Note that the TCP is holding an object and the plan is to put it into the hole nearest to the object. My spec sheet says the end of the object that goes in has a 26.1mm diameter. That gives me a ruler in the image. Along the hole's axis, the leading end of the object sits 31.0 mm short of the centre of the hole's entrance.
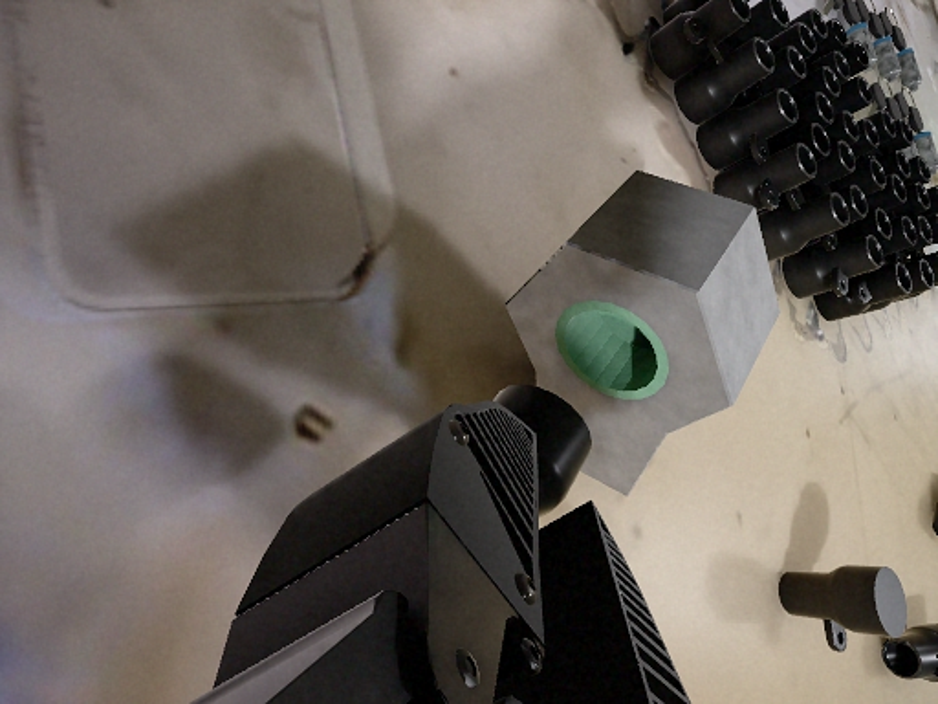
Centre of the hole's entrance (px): (609, 352)
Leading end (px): (540, 426)
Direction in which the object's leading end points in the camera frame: [0.50, -0.59, 0.63]
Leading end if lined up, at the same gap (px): (552, 428)
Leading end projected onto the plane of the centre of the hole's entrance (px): (597, 351)
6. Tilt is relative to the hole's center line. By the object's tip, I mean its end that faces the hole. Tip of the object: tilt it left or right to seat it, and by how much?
Right by 3°
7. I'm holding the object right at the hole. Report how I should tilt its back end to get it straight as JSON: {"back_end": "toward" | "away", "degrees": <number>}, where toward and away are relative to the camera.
{"back_end": "away", "degrees": 3}
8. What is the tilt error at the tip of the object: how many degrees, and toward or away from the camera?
3° away from the camera
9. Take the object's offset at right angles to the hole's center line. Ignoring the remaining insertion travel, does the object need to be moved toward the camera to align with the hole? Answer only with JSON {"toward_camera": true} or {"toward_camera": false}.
{"toward_camera": true}
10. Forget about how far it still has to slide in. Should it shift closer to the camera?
Yes
